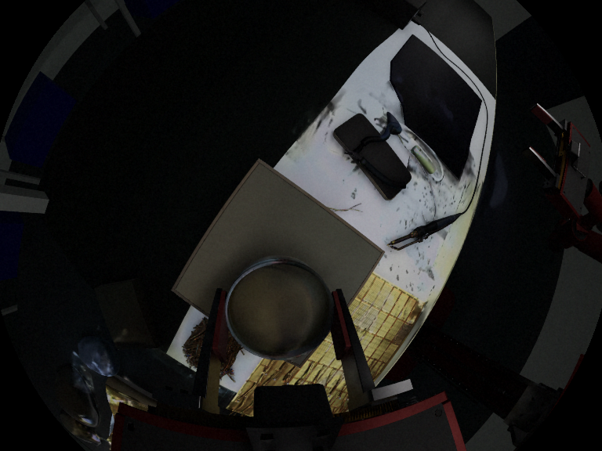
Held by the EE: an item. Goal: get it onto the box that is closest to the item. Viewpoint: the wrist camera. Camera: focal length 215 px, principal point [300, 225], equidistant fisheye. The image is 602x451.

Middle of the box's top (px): [279, 274]
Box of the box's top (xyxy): [170, 157, 386, 368]
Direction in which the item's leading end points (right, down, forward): [-0.13, 0.00, 0.99]

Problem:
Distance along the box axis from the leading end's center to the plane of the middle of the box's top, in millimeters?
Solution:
Unclear when looking along the axis: probably 9 to 27 mm. A look from the side would settle it.
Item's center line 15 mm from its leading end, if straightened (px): [279, 307]
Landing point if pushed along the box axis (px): [277, 295]

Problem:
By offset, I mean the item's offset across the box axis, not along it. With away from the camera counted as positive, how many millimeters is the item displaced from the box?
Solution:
17 mm

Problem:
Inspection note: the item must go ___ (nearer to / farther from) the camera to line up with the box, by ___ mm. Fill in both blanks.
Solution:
Nearer to, 17 mm

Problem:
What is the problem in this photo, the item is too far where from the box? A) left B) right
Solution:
A

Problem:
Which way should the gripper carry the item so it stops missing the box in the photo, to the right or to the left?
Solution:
It should carry it to the right.
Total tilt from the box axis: 1 degree
